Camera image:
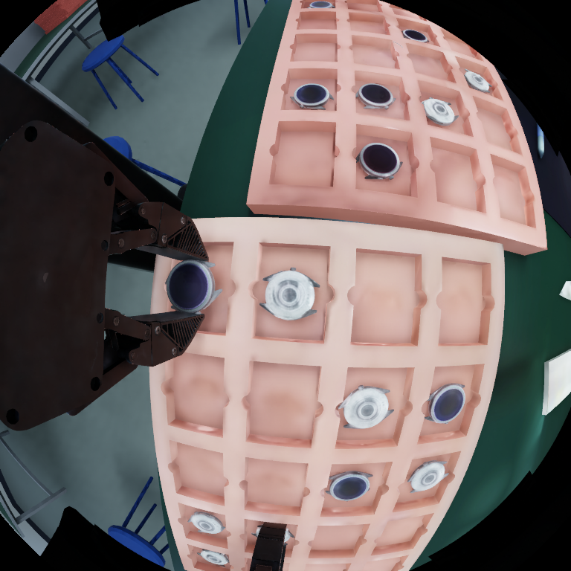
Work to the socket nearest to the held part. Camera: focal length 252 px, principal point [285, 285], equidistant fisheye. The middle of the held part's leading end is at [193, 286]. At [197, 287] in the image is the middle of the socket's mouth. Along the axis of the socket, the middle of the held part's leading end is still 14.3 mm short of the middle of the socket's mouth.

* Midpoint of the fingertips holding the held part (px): [192, 286]
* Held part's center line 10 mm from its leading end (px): [187, 286]
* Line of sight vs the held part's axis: 27°
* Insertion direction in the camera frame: [0.10, 0.05, 0.99]
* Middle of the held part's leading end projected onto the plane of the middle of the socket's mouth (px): [200, 287]
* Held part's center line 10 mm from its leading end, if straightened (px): [187, 286]
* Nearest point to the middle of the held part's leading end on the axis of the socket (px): [190, 286]

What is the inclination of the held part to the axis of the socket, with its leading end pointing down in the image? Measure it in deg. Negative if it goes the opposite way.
-1

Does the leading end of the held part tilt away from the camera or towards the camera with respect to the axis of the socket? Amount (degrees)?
0°
